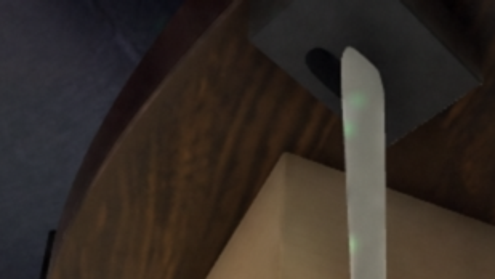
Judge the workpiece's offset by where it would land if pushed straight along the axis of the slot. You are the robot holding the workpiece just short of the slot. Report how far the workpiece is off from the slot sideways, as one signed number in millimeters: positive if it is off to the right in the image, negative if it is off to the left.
+6.6 mm
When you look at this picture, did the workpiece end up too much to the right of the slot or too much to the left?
right
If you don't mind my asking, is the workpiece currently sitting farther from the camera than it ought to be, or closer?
closer
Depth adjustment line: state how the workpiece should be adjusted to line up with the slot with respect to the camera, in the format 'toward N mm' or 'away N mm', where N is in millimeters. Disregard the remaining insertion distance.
away 8.1 mm
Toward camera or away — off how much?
8.1 mm toward the camera.
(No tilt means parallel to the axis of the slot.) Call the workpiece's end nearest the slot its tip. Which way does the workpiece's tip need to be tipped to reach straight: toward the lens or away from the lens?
Away from the lens, by 4°.
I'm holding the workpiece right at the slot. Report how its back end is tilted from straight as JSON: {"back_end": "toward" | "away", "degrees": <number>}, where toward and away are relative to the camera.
{"back_end": "away", "degrees": 4}
